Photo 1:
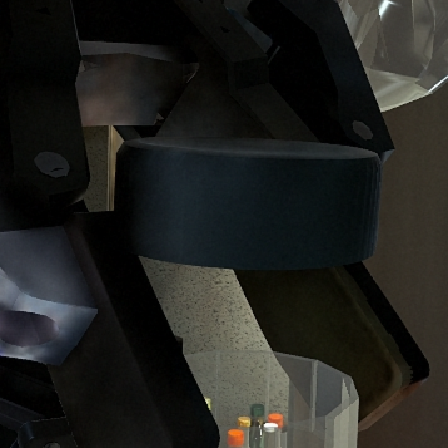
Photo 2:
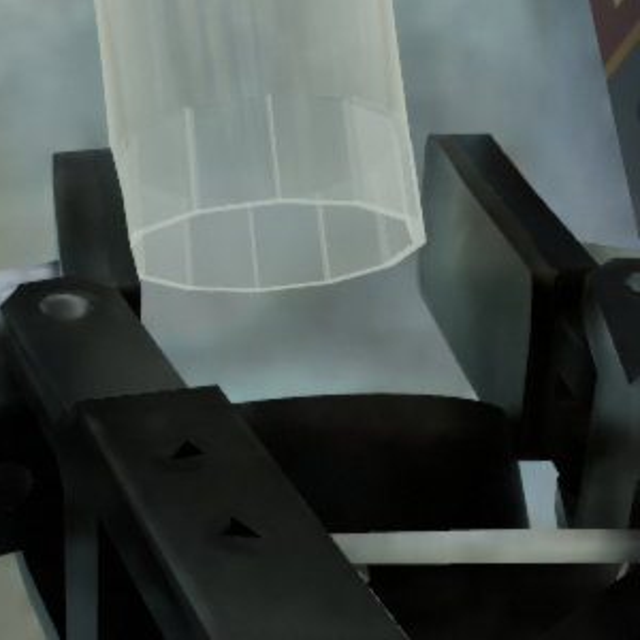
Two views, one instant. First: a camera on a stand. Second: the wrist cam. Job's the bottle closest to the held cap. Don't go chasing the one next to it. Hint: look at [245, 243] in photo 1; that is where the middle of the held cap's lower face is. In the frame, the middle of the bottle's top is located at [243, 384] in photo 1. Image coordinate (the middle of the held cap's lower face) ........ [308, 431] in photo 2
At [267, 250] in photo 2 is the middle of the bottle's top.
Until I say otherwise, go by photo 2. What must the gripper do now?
Move the held cap 2.5 mm to the left and 2.7 mm further from the camera. Then push it straight on.
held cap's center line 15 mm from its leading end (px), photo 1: [249, 147]
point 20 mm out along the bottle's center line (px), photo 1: [248, 256]
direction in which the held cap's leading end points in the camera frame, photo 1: [-0.05, 1.00, 0.07]
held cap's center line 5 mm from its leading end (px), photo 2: [314, 478]
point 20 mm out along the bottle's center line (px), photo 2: [284, 424]
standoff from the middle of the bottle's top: 21.4 mm
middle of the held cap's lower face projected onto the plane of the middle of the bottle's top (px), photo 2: [288, 241]
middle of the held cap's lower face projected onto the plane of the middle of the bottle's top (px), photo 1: [240, 376]
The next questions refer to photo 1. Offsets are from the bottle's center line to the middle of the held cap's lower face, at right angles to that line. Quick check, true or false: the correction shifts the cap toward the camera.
True
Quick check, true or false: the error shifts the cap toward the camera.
False
